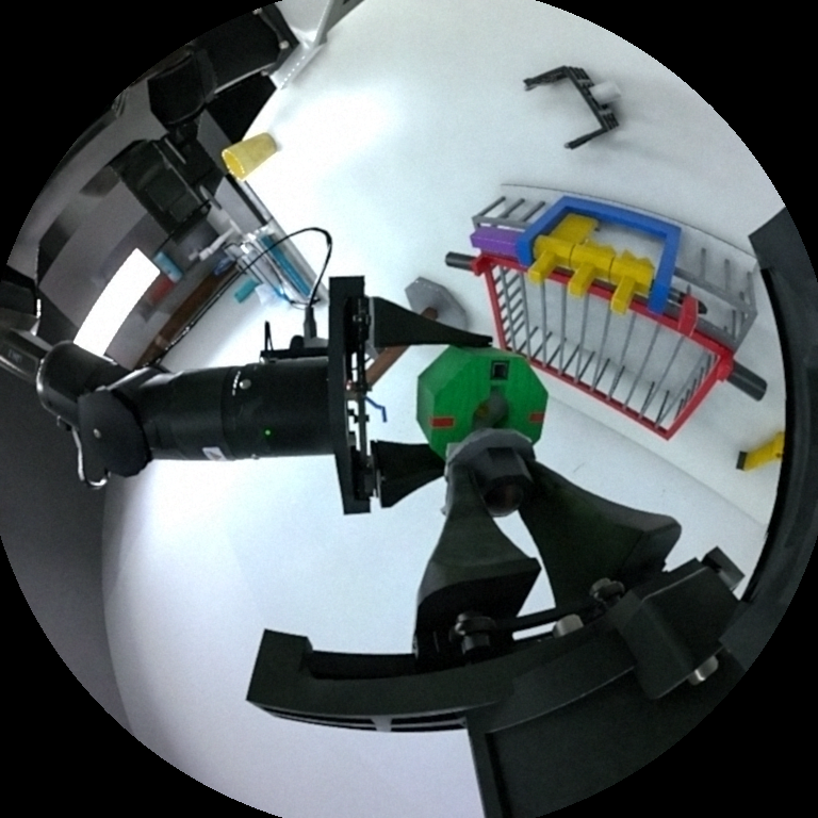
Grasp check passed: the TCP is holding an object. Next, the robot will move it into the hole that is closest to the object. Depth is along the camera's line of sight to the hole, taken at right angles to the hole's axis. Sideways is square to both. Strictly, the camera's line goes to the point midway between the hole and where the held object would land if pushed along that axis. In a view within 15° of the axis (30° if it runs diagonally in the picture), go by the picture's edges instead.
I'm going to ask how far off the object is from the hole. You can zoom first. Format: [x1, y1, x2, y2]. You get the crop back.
[330, 350, 560, 580]
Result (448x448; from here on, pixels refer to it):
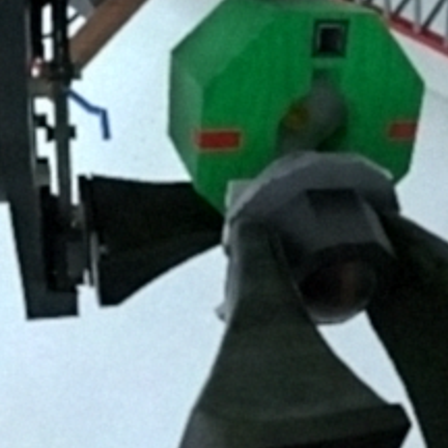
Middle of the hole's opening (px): (318, 135)
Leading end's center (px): (297, 186)
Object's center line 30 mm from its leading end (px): (333, 281)
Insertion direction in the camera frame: [-0.17, -0.32, 0.93]
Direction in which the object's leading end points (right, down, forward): [-0.06, -0.54, 0.84]
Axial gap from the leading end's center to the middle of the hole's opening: 15 mm
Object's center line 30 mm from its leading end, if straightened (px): (355, 252)
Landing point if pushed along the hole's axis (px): (275, 161)

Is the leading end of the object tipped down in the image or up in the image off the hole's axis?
Up

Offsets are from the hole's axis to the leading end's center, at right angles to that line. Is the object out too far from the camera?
No

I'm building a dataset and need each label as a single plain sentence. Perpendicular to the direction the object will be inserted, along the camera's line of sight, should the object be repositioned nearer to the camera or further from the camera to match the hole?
It should be repositioned further from the camera.
